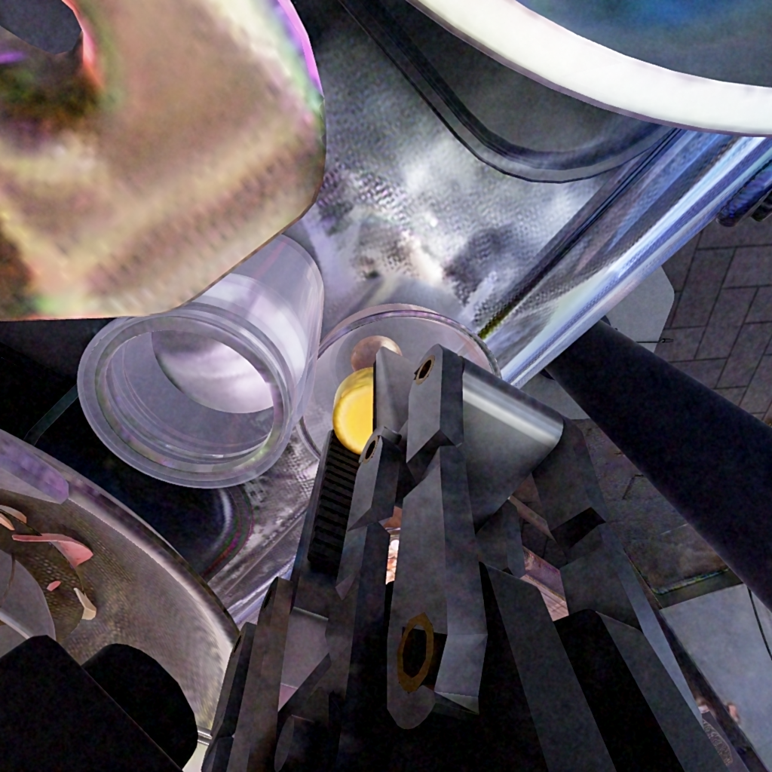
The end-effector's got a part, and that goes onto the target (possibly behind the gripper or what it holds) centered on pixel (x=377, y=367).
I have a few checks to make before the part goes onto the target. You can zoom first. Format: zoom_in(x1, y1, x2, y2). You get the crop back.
zoom_in(300, 340, 430, 470)
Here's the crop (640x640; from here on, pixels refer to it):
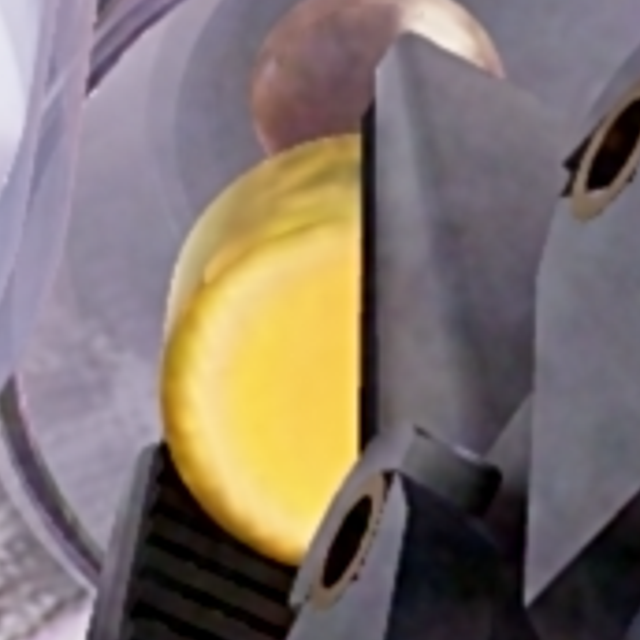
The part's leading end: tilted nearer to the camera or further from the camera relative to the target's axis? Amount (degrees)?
further, 3°
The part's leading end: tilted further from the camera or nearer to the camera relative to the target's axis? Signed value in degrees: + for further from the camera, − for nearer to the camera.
3
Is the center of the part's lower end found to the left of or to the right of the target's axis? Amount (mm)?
left, 3 mm
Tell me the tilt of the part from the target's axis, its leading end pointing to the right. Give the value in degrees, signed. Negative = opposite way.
-1
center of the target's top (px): (381, 134)
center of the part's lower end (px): (364, 313)
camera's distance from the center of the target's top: 18.2 cm
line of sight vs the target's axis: 27°
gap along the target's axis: 32 mm
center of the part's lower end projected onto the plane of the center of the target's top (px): (351, 137)
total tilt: 3°
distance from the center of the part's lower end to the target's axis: 3 mm
